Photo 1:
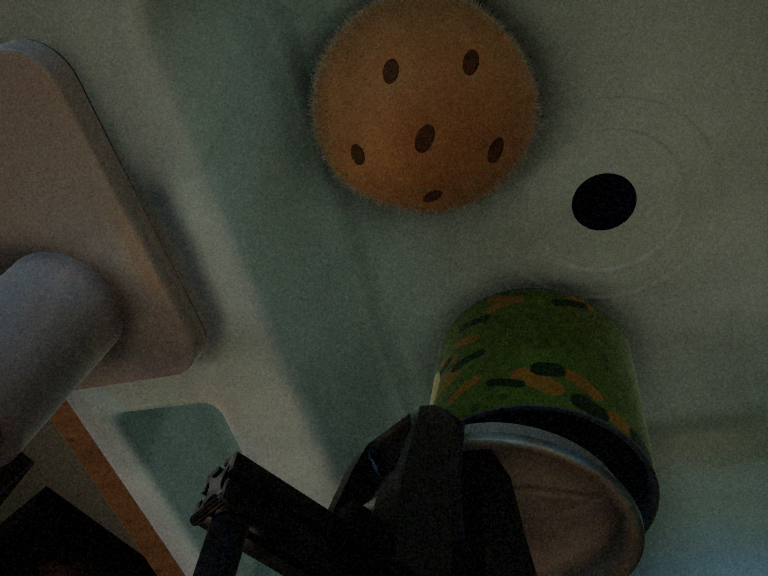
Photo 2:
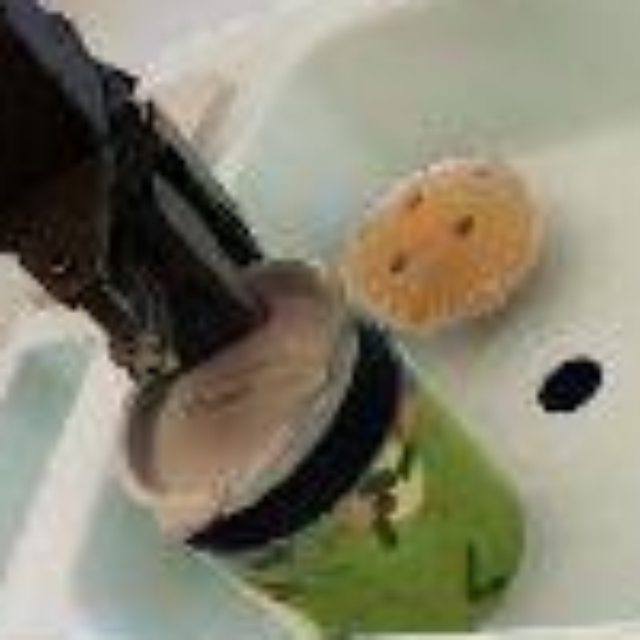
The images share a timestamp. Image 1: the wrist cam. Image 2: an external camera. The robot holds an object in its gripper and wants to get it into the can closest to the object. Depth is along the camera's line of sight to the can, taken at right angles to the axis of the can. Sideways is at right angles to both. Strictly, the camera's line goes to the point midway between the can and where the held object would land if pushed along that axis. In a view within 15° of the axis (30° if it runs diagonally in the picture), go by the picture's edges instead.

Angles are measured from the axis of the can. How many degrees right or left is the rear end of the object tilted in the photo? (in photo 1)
3° left.
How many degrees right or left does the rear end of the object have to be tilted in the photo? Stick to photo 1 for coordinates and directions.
3° right.
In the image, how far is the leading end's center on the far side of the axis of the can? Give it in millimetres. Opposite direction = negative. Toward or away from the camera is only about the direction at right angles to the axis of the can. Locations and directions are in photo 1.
-3
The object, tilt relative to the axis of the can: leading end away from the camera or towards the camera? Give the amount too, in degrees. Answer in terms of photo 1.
2° towards
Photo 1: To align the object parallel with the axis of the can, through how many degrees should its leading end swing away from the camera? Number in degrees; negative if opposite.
2
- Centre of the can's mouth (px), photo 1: (534, 496)
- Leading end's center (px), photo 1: (508, 505)
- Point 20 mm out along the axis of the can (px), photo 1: (535, 559)
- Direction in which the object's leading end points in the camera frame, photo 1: [0.21, -0.55, 0.81]
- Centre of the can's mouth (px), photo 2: (280, 431)
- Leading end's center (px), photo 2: (248, 402)
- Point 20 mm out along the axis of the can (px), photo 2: (226, 377)
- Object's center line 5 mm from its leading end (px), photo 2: (234, 389)
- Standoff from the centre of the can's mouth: 6 mm
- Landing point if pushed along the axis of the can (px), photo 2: (264, 418)
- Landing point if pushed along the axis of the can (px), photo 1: (509, 487)
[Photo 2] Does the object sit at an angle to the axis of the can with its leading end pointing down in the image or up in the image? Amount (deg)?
3° up
